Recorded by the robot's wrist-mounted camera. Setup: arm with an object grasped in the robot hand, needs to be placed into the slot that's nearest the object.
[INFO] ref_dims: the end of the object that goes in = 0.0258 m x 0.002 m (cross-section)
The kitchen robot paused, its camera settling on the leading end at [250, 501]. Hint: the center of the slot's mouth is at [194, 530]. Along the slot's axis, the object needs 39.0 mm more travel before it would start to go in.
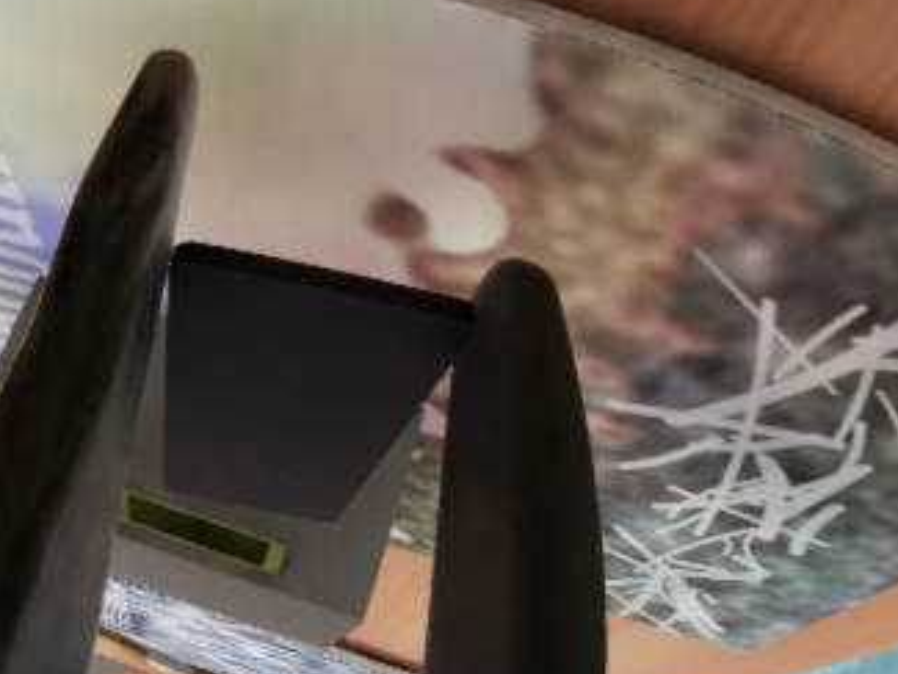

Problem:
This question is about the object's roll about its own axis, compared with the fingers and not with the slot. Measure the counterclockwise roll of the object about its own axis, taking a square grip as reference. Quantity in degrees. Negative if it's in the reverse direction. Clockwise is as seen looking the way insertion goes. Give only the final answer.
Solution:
0
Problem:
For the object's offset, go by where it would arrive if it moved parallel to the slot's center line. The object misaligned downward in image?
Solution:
Yes
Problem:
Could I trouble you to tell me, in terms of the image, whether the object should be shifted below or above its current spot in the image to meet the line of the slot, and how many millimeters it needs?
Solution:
Above, 6 mm
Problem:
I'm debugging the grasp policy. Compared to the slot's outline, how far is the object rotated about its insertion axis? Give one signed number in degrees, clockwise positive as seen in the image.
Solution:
-9°
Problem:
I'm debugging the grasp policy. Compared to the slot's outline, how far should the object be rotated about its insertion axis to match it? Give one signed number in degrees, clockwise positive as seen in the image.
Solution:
9°
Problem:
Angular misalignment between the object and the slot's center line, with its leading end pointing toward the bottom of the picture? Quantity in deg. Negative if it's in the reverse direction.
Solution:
-1
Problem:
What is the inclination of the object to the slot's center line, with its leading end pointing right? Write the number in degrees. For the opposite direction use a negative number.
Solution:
1
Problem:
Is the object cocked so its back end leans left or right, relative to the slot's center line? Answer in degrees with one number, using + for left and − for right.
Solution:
1
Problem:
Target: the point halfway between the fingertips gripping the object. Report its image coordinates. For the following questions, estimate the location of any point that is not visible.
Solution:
[347, 176]
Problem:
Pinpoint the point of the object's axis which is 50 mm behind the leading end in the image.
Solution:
[299, 364]
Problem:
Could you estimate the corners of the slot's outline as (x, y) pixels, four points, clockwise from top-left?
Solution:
[128, 493], [270, 543], [262, 567], [118, 516]
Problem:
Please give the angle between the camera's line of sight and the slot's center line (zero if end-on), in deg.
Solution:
15°
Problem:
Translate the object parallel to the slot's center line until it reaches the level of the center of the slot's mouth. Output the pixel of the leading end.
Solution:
[228, 561]
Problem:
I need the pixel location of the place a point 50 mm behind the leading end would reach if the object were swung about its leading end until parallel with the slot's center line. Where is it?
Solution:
[306, 353]
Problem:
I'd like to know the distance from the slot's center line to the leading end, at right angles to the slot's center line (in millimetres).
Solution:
9 mm
